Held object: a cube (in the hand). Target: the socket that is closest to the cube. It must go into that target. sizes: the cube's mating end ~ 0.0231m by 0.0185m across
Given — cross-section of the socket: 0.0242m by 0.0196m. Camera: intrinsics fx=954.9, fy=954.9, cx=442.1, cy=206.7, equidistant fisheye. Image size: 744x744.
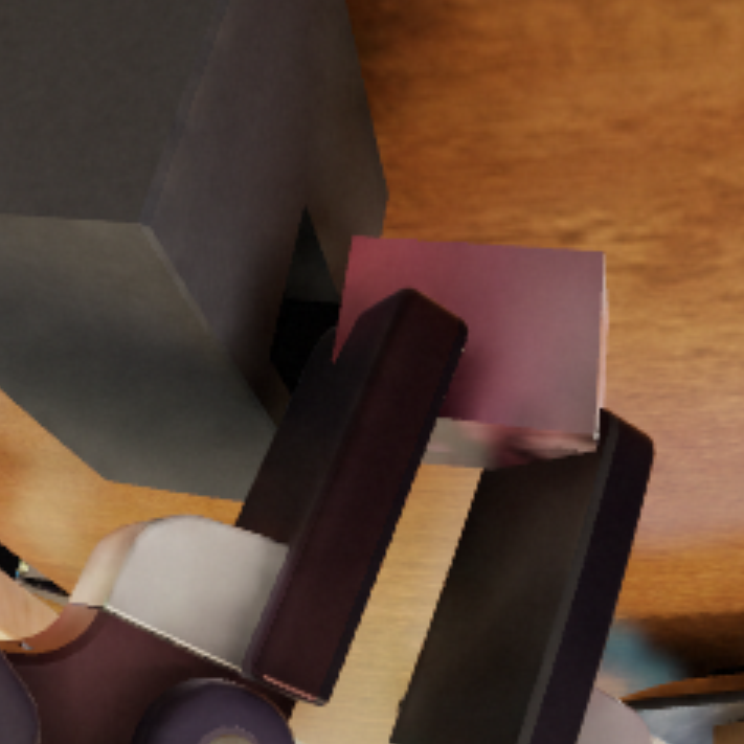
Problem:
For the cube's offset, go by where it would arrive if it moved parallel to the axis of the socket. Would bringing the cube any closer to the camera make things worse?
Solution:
Yes
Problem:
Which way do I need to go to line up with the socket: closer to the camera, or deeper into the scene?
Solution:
Deeper into the scene.
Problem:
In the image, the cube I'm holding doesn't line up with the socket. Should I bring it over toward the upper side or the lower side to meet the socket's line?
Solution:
upper
